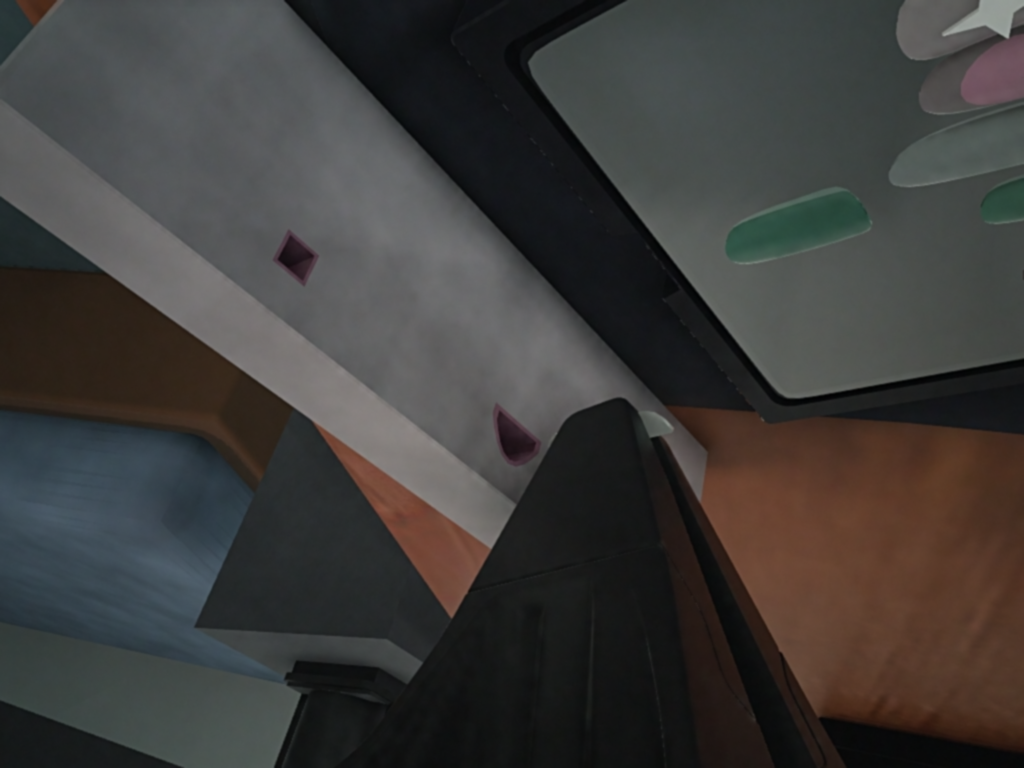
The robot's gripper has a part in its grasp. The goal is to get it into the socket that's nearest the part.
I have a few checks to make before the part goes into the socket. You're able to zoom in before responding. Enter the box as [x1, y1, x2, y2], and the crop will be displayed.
[480, 340, 760, 620]
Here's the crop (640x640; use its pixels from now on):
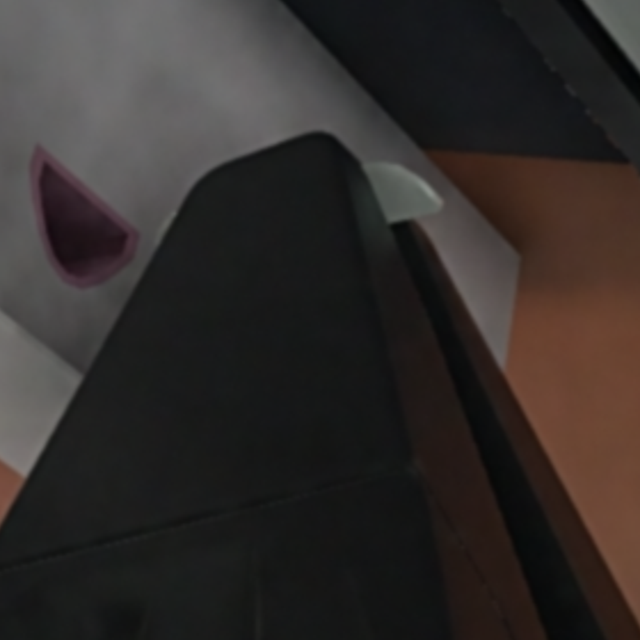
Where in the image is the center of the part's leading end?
[161, 245]
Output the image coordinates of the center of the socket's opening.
[76, 235]
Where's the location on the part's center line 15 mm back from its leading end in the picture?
[342, 211]
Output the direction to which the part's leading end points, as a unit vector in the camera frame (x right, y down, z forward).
[-0.76, 0.19, 0.62]
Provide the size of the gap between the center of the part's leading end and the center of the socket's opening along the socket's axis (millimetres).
7.4 mm
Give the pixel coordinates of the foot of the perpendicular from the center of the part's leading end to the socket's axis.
[157, 220]
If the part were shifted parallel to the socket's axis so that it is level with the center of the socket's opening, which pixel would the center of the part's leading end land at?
[81, 259]
